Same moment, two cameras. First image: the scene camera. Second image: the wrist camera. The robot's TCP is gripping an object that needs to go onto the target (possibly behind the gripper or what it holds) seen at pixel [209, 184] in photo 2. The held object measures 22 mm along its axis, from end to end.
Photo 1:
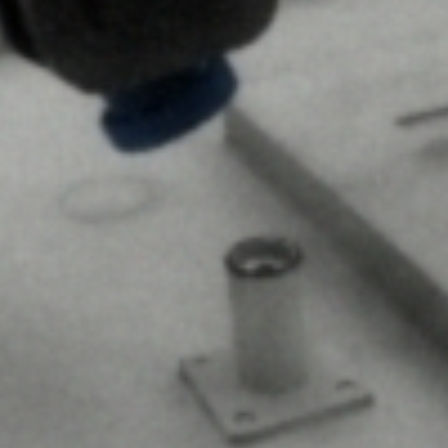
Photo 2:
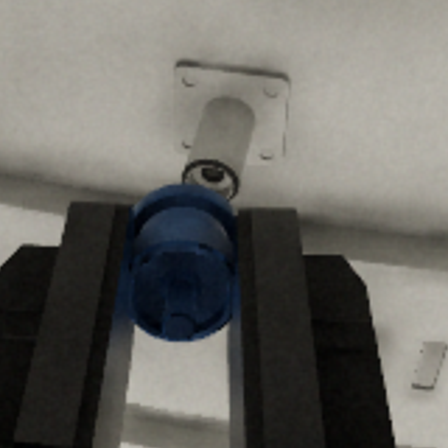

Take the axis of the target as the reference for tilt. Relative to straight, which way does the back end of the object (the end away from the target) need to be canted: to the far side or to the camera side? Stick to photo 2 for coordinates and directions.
Far side
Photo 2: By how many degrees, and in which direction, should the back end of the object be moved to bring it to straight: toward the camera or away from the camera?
20°, away from the camera
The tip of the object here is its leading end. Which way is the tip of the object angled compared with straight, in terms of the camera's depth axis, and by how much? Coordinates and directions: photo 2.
Away from the camera, 20°
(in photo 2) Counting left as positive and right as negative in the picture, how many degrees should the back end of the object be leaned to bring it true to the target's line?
6°
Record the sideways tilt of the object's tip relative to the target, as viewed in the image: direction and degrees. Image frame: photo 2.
Left, 6°
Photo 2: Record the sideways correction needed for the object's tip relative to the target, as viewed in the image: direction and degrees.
Right, 6°
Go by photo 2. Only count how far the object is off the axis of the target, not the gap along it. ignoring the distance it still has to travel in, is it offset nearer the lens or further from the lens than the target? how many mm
nearer the lens, 7.4 mm
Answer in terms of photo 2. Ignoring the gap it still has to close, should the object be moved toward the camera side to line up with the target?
No
